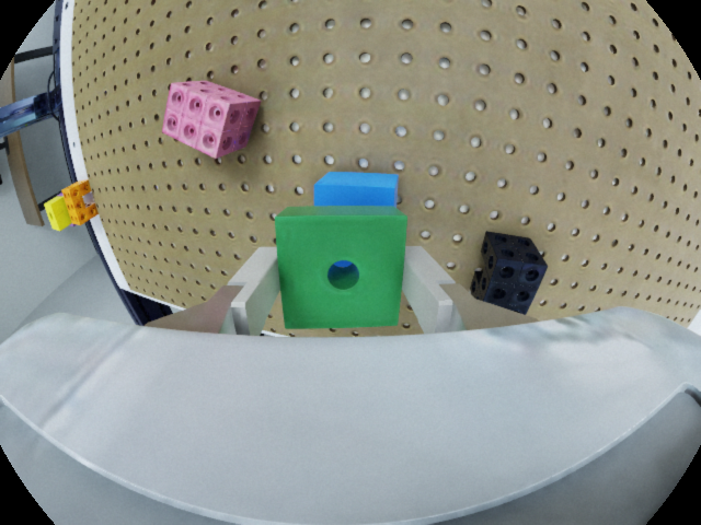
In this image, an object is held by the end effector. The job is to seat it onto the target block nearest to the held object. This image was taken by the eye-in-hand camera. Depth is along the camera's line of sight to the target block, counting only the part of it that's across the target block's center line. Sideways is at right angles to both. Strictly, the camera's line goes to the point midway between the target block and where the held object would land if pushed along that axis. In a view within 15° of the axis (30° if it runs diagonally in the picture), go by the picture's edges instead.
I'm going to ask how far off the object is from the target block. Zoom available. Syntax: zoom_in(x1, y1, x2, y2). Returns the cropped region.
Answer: zoom_in(210, 150, 430, 370)
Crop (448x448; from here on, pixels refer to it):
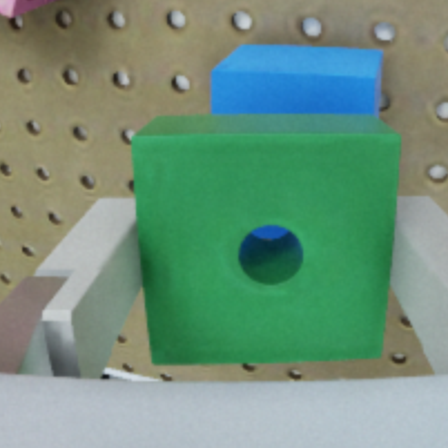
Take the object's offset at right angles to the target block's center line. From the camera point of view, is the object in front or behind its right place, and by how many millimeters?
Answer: Behind, 4.3 mm
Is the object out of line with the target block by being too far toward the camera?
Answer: No
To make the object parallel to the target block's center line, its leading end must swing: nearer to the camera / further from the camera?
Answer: Nearer
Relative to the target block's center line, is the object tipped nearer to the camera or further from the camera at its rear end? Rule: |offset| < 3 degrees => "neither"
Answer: Nearer
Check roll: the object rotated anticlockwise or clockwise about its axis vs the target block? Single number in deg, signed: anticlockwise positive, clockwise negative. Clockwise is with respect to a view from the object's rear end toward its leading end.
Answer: 0
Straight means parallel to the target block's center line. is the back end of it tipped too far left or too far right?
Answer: right
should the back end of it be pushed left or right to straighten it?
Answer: left
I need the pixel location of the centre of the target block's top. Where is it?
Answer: (285, 164)
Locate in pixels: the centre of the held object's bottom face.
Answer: (265, 217)
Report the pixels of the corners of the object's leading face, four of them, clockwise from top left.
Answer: (154, 115), (374, 114), (363, 307), (168, 309)
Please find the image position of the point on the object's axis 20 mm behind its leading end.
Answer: (266, 242)
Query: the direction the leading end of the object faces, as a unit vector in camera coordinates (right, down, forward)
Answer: [-0.04, -0.34, 0.94]
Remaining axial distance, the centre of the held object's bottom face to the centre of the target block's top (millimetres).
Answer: 25.5 mm
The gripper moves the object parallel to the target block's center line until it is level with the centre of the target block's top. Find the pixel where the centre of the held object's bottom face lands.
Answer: (285, 176)
